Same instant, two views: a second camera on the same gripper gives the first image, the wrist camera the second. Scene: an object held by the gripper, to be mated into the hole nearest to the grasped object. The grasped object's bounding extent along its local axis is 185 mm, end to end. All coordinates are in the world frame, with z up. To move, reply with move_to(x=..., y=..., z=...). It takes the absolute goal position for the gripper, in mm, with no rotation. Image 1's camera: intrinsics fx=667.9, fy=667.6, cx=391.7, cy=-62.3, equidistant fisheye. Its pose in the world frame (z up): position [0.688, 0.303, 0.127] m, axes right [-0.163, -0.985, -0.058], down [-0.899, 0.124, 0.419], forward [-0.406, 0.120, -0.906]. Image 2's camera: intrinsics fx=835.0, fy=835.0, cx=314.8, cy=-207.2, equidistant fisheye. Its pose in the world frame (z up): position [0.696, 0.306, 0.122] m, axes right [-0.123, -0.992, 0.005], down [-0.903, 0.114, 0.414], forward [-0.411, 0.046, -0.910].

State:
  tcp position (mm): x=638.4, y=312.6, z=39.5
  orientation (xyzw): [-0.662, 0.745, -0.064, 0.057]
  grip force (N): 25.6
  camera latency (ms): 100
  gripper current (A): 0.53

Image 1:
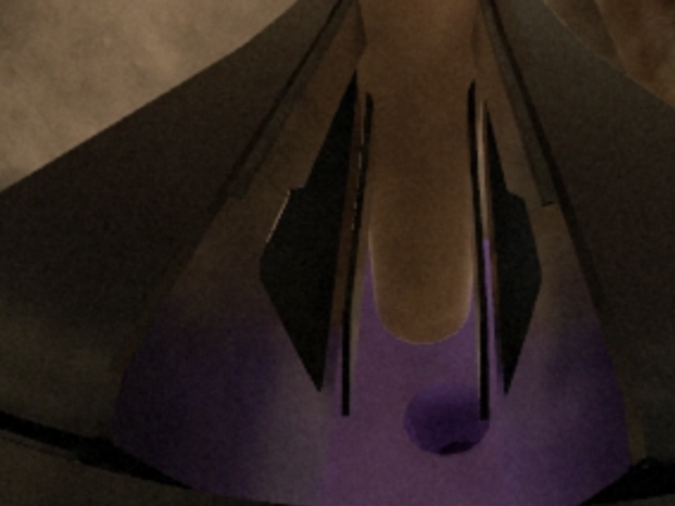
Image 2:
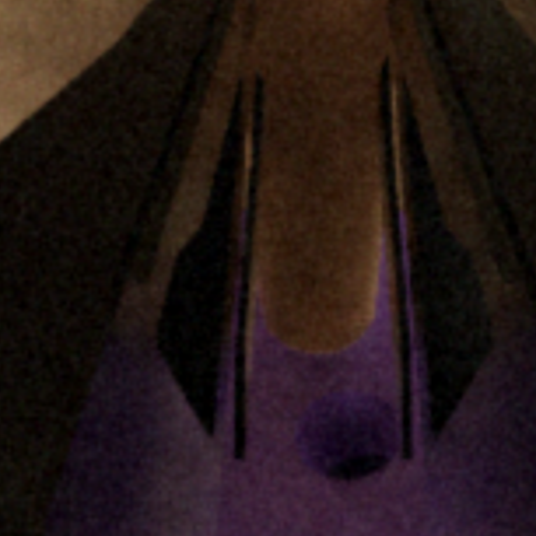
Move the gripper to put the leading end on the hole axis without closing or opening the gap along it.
move_to(x=638.4, y=310.8, z=50.0)

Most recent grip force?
25.6 N

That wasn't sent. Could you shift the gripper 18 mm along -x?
move_to(x=620.4, y=312.6, z=39.5)
